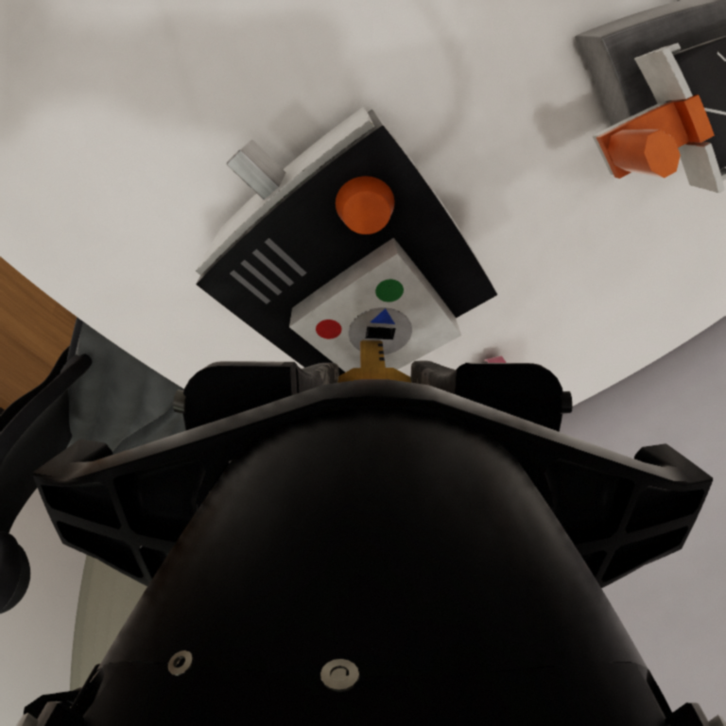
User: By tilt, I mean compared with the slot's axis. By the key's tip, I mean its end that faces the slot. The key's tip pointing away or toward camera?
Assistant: away

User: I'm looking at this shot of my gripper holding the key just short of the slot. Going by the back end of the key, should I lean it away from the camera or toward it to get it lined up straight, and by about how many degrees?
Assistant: Away from the camera, 13°

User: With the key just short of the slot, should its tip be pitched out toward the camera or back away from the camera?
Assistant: Out toward the camera

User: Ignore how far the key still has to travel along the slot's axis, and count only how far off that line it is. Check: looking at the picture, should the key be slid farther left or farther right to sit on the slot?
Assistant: Farther right

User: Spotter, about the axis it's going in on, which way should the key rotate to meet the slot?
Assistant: Clockwise

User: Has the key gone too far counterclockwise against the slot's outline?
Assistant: Yes

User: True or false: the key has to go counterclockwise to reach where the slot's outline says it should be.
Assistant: False.
